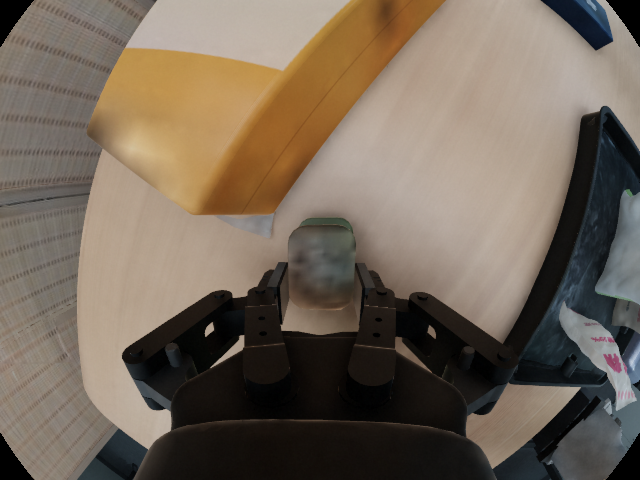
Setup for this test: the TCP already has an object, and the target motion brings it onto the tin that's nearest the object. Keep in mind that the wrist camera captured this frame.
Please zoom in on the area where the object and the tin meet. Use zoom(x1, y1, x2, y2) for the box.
zoom(230, 180, 400, 350)
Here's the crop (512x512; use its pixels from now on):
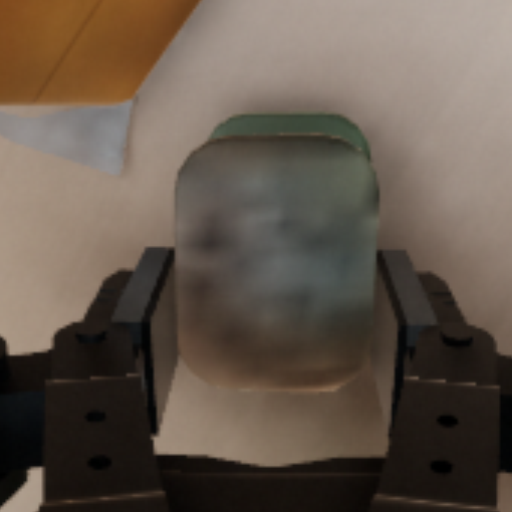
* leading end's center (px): (274, 265)
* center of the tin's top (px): (284, 227)
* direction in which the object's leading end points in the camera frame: [0.02, -0.23, 0.97]
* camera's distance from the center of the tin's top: 17.9 cm
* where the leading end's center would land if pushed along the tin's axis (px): (283, 227)
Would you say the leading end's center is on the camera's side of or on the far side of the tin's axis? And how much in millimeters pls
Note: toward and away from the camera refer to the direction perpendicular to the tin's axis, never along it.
far side, 0.1 mm
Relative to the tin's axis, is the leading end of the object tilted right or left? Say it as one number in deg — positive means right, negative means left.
-4
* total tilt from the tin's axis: 4 deg
